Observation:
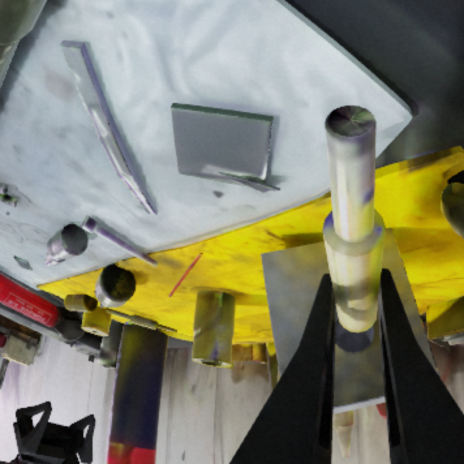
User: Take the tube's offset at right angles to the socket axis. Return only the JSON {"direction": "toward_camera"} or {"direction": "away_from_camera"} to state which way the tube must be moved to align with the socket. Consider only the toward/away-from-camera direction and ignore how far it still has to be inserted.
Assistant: {"direction": "toward_camera"}
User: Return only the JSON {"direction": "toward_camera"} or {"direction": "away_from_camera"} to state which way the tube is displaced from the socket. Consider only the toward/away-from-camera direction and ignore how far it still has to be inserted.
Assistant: {"direction": "away_from_camera"}
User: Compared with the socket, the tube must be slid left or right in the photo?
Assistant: Left
